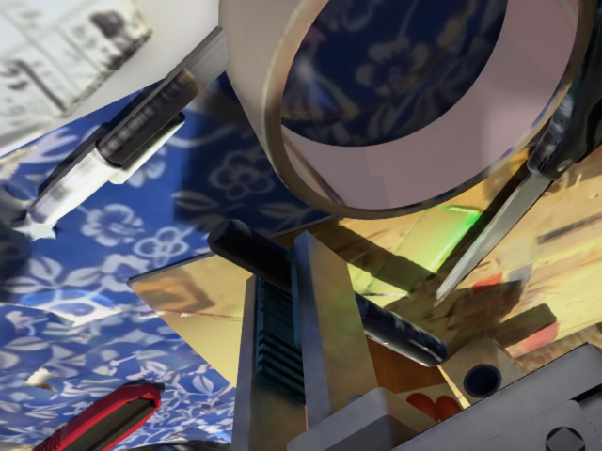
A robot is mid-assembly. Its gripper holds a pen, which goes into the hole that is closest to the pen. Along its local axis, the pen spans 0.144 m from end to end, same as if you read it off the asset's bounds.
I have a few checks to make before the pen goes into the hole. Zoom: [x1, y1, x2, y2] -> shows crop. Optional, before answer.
[370, 270, 540, 440]
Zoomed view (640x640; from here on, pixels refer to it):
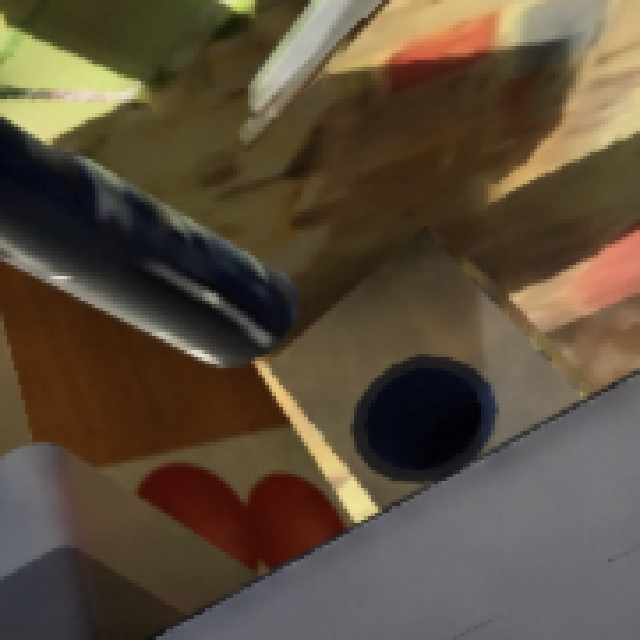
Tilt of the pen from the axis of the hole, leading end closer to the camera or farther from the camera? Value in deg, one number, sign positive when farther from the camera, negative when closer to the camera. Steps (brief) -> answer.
If it were straight, the pen would be seen about 25° from end-on
It's seen about 32° from end-on
Its back end leans 32 - 25 = 7° farther from the camera, so its leading end points closer to the camera
=> -7
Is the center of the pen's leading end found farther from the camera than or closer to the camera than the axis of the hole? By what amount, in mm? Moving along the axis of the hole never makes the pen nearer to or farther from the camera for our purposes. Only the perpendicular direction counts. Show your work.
Leading end at (252, 321), hole at (422, 419)
Gap along the axis ≈ 78.7 mm
Pushed straight in, it lands at (436, 427)
Its miss has a component of 16.4 px closer to the camera
Scale that way ≈ 6.33 px/mm
Offset = 16.4 / 6.33 = 2.6 mm
=> 2.6 mm closer
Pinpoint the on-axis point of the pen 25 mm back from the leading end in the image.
(154, 265)
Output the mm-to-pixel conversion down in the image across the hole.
6.0
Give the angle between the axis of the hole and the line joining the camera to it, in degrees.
19
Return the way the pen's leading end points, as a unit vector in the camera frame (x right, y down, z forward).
[0.67, 0.45, 0.59]
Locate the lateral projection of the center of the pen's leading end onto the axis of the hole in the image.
(236, 312)
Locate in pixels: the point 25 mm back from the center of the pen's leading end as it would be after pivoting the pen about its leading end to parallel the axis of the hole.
(174, 276)
